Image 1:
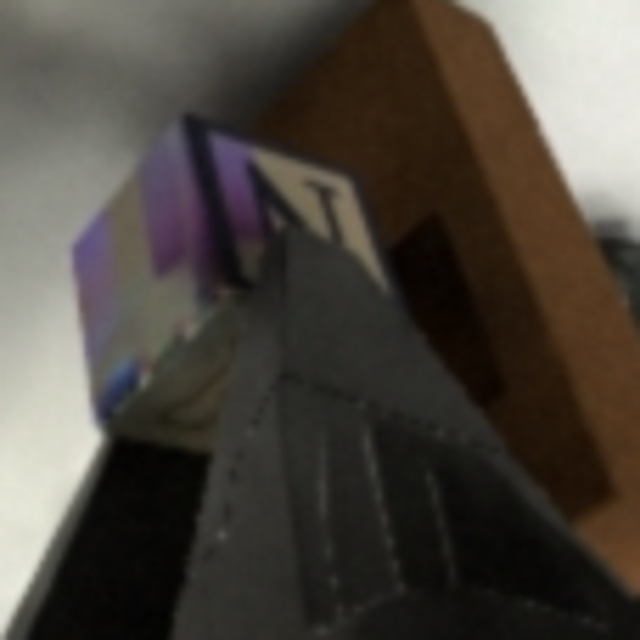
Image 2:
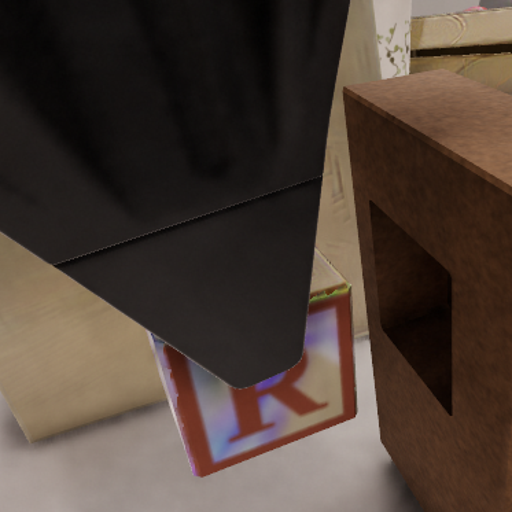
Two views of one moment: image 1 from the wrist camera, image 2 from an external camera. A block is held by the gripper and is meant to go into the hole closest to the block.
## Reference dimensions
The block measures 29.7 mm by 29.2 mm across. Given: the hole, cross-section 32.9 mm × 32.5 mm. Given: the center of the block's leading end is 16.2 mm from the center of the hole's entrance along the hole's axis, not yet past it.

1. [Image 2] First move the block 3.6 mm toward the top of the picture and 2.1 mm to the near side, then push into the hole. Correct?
Not yet. That move goes the wrong way. Tilt the block's back end 5° to the far side, pivoting on its leading end. Shift the block 3.6 mm toward the bottom of the picture and 2.1 mm to the near side. Then guide it straight in.
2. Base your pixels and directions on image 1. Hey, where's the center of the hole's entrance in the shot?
(389, 358)
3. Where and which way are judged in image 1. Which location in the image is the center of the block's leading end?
(324, 319)
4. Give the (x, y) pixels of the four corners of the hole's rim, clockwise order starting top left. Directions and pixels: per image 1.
(296, 330), (438, 205), (507, 393), (338, 516)
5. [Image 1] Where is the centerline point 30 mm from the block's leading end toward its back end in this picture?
(136, 268)
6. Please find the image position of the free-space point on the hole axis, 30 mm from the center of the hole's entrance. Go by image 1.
(225, 294)
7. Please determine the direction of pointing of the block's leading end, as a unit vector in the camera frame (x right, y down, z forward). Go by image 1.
[0.84, 0.28, 0.47]
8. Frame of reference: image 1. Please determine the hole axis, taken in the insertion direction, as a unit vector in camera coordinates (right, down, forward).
[0.81, 0.37, 0.46]
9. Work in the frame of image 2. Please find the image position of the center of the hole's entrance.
(409, 305)
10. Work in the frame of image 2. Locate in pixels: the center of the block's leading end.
(323, 313)
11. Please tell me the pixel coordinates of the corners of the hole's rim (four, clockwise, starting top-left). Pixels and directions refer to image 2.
(368, 198), (451, 273), (452, 418), (380, 327)
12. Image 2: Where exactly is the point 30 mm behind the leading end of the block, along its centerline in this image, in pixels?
(157, 362)
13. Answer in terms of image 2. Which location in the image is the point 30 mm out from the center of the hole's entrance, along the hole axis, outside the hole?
(258, 355)
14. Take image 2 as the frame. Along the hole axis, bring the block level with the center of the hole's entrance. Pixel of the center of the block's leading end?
(400, 289)
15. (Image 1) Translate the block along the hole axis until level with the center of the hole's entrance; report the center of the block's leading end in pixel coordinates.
(410, 353)
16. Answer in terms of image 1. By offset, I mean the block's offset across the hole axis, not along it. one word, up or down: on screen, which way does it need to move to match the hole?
down
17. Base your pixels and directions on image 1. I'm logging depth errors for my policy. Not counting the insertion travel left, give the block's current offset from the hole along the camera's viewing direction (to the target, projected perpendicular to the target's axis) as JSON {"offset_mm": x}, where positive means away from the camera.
{"offset_mm": -3.8}
